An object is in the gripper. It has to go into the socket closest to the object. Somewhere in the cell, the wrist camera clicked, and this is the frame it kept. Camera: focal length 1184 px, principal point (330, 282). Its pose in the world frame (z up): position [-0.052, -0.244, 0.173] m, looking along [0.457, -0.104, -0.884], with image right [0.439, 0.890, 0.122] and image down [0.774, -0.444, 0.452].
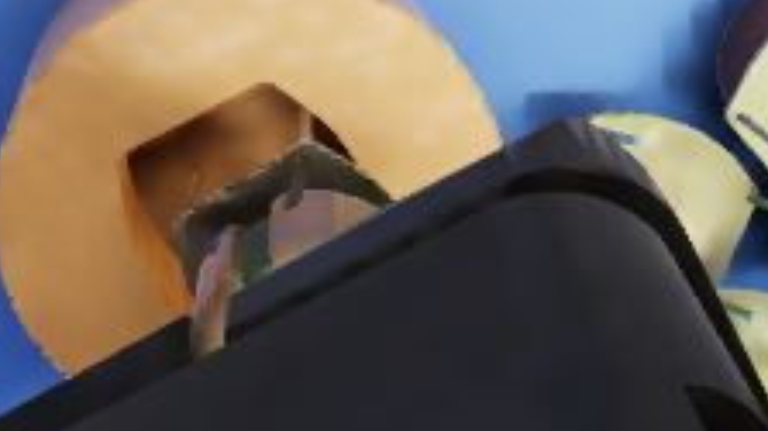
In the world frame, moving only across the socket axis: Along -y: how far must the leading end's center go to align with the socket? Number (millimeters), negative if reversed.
6.3
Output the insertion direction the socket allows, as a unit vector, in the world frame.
[0.00, 0.00, -1.00]
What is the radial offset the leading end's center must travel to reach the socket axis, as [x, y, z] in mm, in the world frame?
[-3.0, -6.3, 0.0]
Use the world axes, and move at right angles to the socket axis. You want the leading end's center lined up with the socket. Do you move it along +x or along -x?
-x
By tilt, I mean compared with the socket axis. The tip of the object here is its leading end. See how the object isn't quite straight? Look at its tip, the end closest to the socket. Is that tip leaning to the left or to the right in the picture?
Right
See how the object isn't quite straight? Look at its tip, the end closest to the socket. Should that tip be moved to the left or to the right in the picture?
Left
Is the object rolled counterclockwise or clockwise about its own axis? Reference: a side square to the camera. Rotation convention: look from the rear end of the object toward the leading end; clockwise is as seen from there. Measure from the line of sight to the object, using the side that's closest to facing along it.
Counterclockwise
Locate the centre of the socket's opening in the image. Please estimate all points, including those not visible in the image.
(257, 230)
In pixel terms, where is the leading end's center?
(313, 231)
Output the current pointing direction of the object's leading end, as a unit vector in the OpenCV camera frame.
[-0.02, -0.50, 0.87]
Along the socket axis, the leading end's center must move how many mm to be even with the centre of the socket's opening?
1.4 mm
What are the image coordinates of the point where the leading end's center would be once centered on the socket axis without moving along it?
(258, 235)
